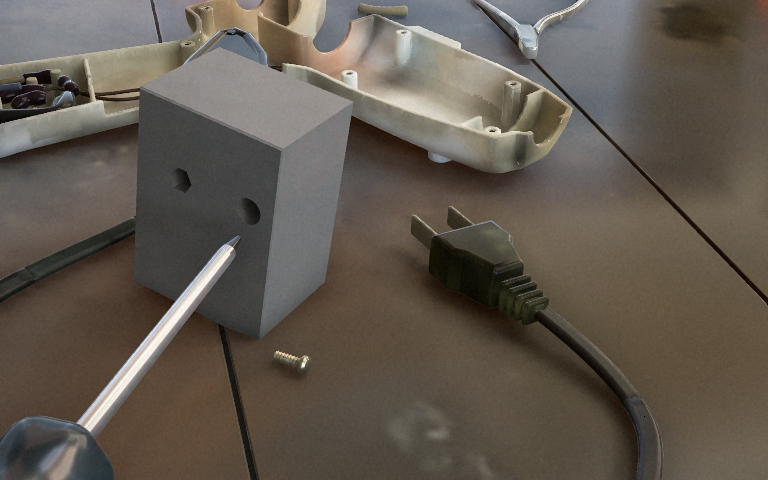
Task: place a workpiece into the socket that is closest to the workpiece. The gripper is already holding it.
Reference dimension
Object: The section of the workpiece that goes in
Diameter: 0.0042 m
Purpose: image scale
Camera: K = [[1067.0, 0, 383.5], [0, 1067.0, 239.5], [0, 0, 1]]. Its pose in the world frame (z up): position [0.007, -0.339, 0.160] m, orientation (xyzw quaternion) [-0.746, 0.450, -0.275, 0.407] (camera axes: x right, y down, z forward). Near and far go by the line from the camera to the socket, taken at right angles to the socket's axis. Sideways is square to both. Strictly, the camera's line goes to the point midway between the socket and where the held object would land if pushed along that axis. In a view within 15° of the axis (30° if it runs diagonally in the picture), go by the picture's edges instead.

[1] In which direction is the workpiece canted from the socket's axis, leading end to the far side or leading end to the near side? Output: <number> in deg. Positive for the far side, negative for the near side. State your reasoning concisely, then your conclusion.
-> Leading end at x=238, y=238
50 mm back along its center line: x=145, y=356
If it were straight, that would be at x=89, y=348
The difference has a component of 32.8 px to the near side
At about 3.06 px/mm, that's 32.8 / 3.06 = 10.7 mm
Its back end leans asin(10.7 / 50) = 12° that way, so its leading end points to the far side
Final answer: +12

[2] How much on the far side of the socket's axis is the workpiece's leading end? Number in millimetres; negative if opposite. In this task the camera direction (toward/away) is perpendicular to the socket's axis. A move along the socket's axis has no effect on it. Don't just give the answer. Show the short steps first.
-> Leading end at x=238, y=238, socket at x=248, y=211
Gap along the axis ≈ 4.2 mm
Pushed straight in, it lands at x=249, y=230
Its miss has a component of 10.4 px to the far side
Scale that way ≈ 3.01 px/mm
Offset = 10.4 / 3.01 = 3.5 mm
Final answer: +3.5

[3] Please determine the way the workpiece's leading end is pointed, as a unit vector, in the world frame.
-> [0.98, 0.21, -0.05]

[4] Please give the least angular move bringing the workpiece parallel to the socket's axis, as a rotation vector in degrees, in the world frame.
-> [0, -3, -15]

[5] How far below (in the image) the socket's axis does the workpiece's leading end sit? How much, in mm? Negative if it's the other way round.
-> +3.7

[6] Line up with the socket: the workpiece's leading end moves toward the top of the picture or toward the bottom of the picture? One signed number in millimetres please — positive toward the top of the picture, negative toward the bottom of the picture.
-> +3.7

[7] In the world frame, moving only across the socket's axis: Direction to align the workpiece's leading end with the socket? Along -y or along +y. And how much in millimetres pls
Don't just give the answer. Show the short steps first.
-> Move toward the bottom of the picture ≈ -3.7 mm, along [-0.03, -0.71, -0.71]
Move to the far side ≈ -3.4 mm, along [0.03, 0.71, -0.71]
y: -3.7 × -0.71 + -3.4 × 0.71 = 0.2 mm
Final answer: +y, 0.2 mm

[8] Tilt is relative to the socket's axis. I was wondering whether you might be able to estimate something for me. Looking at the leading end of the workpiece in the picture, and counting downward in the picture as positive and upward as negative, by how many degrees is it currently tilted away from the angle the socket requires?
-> -9°

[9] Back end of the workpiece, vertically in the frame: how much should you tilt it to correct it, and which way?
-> 9°, up

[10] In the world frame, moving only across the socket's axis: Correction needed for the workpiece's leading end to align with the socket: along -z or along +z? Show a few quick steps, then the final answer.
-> Move toward the bottom of the picture ≈ -3.7 mm, along [-0.03, -0.71, -0.71]
Move to the far side ≈ -3.4 mm, along [0.03, 0.71, -0.71]
z: -3.7 × -0.71 + -3.4 × -0.71 = 5.0 mm
Final answer: +z
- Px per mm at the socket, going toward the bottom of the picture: 4.3
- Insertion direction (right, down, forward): [0.48, -0.44, 0.76]
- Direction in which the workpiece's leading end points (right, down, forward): [0.24, -0.45, 0.86]
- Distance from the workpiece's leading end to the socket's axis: 5.0 mm
